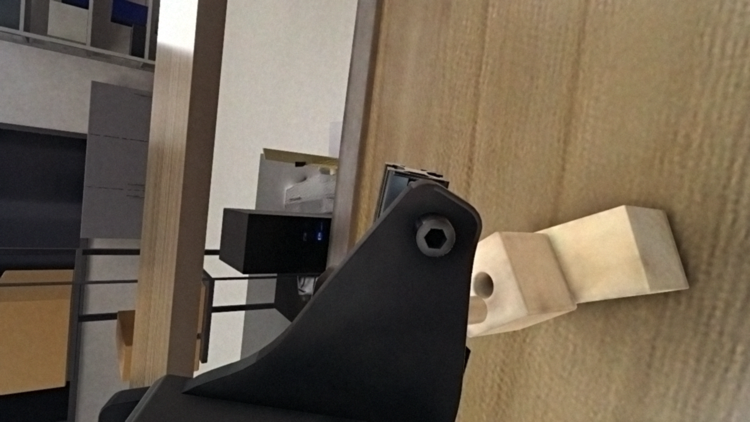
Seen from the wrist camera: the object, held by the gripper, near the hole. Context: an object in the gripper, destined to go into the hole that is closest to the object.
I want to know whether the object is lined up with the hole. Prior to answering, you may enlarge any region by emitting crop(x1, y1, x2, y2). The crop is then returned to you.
crop(450, 250, 560, 360)
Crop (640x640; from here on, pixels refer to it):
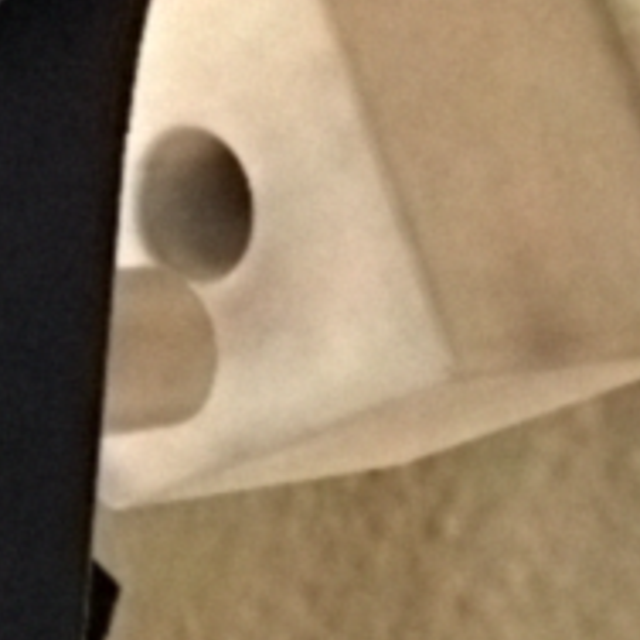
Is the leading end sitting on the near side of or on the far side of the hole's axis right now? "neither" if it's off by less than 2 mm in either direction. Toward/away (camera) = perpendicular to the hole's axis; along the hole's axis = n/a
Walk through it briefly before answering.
Leading end at x=160, y=345, hole at x=188, y=205
Gap along the axis ≈ 7.0 mm
Pushed straight in, it lands at x=241, y=337
Its miss has a component of 36.6 px to the near side
Scale that way ≈ 12.56 px/mm
Offset = 36.6 / 12.56 = 2.9 mm
Answer: Near side
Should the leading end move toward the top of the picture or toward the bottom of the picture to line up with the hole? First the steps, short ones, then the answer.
Leading end at x=160, y=345, hole at x=188, y=205
Gap along the axis ≈ 7.0 mm
Pushed straight in, it lands at x=241, y=337
Its miss has a component of 135.1 px toward the bottom of the picture
Scale that way ≈ 16.88 px/mm
Offset = 135.1 / 16.88 = 8.0 mm
Answer: Up
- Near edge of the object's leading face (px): x=221, y=342
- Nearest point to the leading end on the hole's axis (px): x=108, y=210
